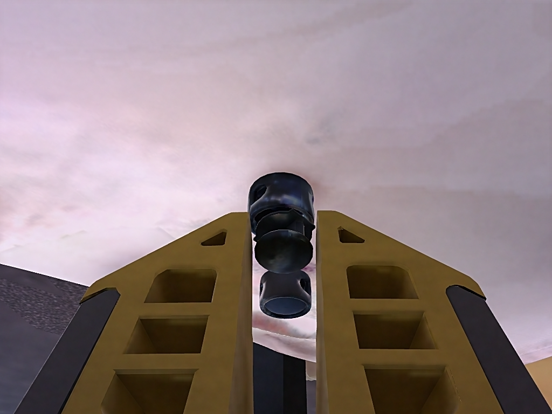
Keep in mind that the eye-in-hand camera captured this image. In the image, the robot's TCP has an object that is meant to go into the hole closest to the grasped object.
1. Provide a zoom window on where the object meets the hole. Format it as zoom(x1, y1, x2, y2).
zoom(230, 160, 350, 280)
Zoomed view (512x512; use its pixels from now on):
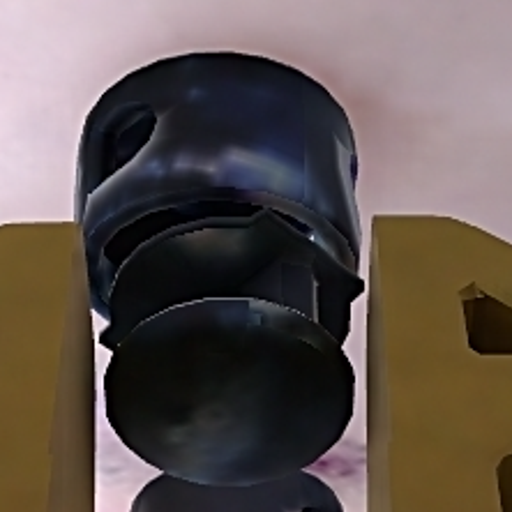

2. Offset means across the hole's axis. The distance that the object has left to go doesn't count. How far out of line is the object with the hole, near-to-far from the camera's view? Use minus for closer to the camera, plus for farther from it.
-2 mm

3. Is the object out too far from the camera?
No

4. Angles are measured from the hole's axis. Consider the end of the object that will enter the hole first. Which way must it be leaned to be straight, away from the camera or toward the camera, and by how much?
Toward the camera, 10°

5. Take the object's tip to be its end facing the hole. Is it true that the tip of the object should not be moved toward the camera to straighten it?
No

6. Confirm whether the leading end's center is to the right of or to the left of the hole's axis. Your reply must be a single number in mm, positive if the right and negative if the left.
1

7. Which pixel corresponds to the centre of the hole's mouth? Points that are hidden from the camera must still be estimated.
[216, 277]

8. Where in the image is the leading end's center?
[229, 304]

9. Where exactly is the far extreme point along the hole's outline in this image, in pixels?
[216, 345]

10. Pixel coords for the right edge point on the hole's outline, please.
[335, 277]

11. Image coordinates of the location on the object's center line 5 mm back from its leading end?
[229, 370]

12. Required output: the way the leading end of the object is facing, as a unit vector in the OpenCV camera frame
[0.02, -0.66, 0.75]

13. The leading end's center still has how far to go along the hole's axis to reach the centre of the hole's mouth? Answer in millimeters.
3 mm

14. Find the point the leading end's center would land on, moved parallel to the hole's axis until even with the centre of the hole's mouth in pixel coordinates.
[230, 253]
